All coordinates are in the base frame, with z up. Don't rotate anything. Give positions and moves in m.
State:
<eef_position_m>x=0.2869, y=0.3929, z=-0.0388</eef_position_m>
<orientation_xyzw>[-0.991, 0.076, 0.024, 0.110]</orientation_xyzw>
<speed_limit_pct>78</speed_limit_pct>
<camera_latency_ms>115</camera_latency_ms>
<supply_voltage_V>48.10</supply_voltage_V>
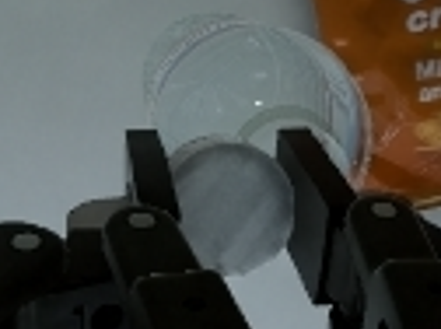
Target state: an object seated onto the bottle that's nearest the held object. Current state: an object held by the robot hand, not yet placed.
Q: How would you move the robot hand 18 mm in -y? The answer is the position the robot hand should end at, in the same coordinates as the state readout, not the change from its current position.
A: x=0.2869, y=0.3749, z=-0.0388
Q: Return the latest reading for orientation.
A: [-0.991, 0.076, 0.024, 0.110]
